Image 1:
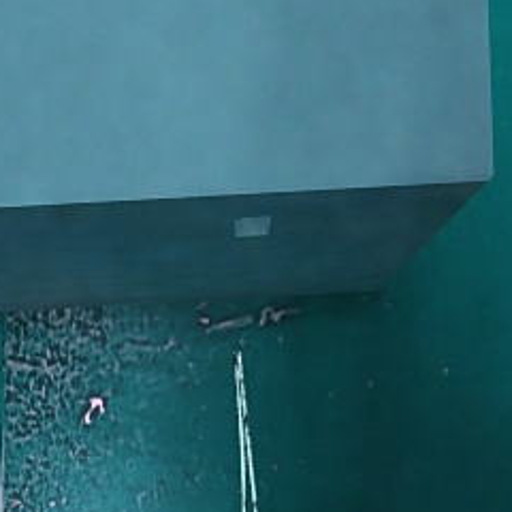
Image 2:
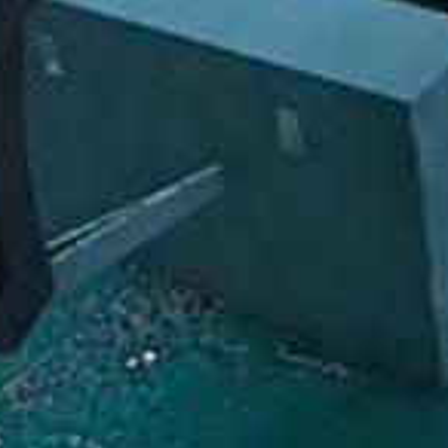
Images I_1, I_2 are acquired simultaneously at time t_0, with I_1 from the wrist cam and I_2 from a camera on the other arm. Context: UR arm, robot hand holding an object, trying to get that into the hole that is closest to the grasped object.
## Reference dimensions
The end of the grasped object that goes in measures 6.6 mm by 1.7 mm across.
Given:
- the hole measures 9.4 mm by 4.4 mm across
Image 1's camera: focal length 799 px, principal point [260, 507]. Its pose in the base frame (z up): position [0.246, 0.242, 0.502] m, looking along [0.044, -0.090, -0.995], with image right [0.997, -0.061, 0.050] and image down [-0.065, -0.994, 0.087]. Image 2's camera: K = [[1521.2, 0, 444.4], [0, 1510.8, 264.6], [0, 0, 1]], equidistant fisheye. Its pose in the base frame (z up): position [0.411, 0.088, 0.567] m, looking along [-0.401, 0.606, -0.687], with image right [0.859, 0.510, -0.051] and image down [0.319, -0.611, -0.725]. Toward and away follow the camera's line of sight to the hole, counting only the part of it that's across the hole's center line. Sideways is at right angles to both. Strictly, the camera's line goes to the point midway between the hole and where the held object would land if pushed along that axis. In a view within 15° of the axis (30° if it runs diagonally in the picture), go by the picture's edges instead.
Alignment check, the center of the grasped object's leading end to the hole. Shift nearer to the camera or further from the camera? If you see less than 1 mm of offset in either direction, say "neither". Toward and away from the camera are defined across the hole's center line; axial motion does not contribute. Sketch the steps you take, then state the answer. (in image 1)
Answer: Image 1: leading end at [237, 356], hole at [252, 227]
Image 2: leading end at [218, 178], hole at [289, 130]
Let g be the gap along the axis, d the offset away from image 1's camera, and s the offset to the right in image 1
s ≈ -3.4 mm
In image 1 it looks 18.4 mm out along the axis: 0.97 g + 0.24 d = 18.4
In image 2 it looks -2.8 mm across the axis (down is positive): 0.67 d + 0.74 s = -2.8
Solving: g = 19.1 mm, d = -0.4 mm
Answer: neither
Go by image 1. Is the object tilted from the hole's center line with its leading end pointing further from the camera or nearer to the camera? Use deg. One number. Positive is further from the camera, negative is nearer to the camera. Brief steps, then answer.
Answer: If it were straight, the object would be seen about 84° from end-on
It's seen about 69° from end-on
Its rear end leans 84 - 69 = 15° nearer to the camera, so its leading end points further from the camera
Answer: 15
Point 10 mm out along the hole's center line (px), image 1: [256, 294]
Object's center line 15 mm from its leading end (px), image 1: [243, 452]
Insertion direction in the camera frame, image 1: [-0.06, -0.99, -0.09]
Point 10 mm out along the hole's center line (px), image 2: [260, 158]
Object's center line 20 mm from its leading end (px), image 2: [152, 216]
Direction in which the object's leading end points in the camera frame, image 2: [0.52, -0.40, 0.76]
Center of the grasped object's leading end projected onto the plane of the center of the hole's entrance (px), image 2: [275, 124]
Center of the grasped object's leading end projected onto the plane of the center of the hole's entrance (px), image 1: [229, 227]
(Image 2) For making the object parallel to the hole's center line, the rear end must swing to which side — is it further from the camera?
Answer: Yes
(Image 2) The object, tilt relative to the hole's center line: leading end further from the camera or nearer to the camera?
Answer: Further
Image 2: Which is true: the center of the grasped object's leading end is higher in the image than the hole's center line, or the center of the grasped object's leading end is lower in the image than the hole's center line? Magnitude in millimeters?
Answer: 2.8 mm higher
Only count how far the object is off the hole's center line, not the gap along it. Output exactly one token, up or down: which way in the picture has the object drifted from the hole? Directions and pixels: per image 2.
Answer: up
